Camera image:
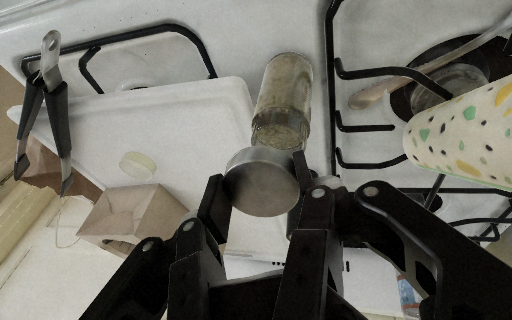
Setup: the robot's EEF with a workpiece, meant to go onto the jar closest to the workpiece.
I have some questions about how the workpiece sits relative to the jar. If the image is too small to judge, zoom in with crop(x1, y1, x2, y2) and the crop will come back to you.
crop(220, 80, 370, 230)
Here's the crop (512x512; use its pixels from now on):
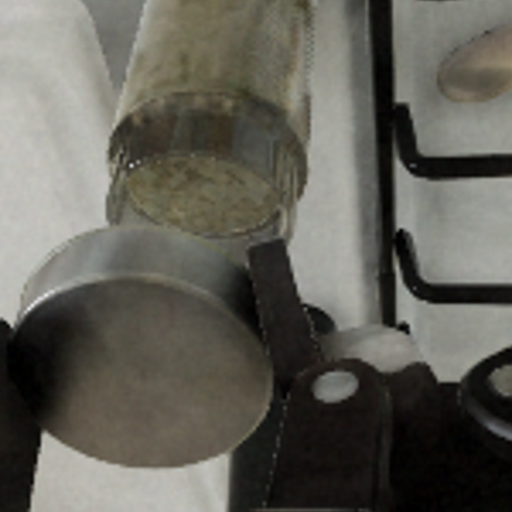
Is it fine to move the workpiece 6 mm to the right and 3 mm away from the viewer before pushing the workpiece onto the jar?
Not yet. Swing the workpiece's rear end 14.2° away from the viewer, pivoting on its leading end. Then make that move, and slide it straight on.
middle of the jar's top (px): (198, 221)
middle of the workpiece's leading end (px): (146, 328)
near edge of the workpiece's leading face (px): (161, 223)
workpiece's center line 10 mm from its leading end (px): (139, 367)
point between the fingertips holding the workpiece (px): (138, 317)
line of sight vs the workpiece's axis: 41.2°
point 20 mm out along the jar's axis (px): (186, 299)
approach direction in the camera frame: [0.16, -0.77, 0.62]
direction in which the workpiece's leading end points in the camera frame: [0.14, -0.60, 0.79]
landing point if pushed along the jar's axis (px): (168, 206)
